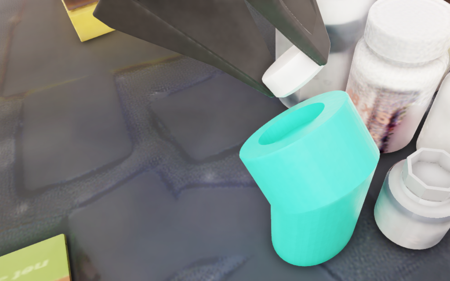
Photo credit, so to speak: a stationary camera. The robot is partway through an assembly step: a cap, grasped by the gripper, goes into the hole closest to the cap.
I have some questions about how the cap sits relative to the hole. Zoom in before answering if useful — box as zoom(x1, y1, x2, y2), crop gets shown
zoom(220, 0, 400, 180)
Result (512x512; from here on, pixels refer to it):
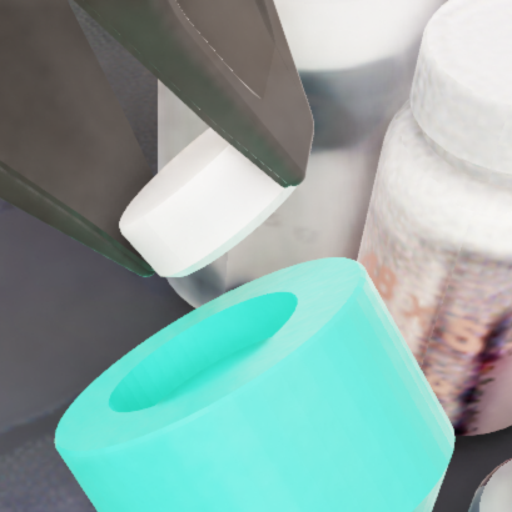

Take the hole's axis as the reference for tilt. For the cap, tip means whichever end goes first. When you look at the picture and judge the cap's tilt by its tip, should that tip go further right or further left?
The tip should go further left.

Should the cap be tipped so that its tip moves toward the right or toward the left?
Its tip should move toward the left.

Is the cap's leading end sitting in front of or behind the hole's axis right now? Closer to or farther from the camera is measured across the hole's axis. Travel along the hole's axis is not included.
Behind

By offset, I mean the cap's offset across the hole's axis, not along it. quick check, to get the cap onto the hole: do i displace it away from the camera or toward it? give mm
toward the camera, 10 mm

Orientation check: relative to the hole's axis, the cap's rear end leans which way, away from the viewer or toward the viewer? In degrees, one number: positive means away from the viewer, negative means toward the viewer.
-1.4
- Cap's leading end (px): [238, 219]
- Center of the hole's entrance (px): [200, 350]
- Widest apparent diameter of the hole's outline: 216 px
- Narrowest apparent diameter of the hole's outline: 56 px
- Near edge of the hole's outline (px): [211, 379]
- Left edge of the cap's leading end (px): [165, 281]
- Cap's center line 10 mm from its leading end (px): [192, 167]
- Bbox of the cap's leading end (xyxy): [165, 154, 316, 284]
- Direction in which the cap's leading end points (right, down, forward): [0.68, 0.71, 0.19]
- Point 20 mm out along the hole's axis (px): [126, 228]
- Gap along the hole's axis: 11 mm
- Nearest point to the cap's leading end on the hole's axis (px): [158, 281]
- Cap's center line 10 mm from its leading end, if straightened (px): [203, 159]
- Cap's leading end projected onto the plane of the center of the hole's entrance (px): [276, 286]
